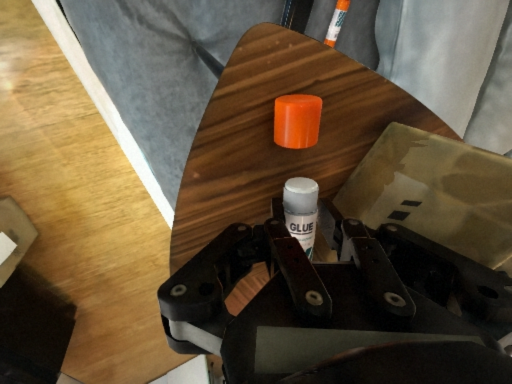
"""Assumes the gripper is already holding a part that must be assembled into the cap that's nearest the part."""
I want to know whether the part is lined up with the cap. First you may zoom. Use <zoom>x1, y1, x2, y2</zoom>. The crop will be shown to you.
<zoom>230, 100, 380, 250</zoom>
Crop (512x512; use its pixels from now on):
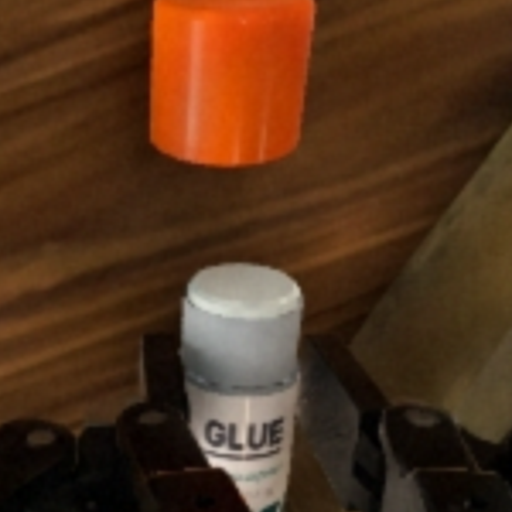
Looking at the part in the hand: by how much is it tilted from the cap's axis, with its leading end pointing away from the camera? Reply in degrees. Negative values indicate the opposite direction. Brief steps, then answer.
Leading end at [243, 281]
30 mm back along its center line: [234, 405]
If it were straight, that would be at [233, 393]
The difference has a component of 12.2 px toward the camera
At about 2.81 px/mm, that's 12.2 / 2.81 = 4.3 mm
Its rear end leans asin(4.3 / 30) = 8° that way, so its leading end points away from the camera
Answer: 8
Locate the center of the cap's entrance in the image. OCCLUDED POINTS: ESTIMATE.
[223, 137]
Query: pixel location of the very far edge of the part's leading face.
[244, 261]
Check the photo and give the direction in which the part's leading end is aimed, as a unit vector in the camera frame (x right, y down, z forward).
[-0.02, -0.91, -0.42]
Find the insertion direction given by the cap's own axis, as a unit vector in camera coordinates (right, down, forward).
[-0.03, -0.84, -0.55]
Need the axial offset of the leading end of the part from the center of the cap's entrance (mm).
30.5
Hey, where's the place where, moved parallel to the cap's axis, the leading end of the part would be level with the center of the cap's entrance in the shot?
[257, 139]
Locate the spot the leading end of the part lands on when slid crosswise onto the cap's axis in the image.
[213, 278]
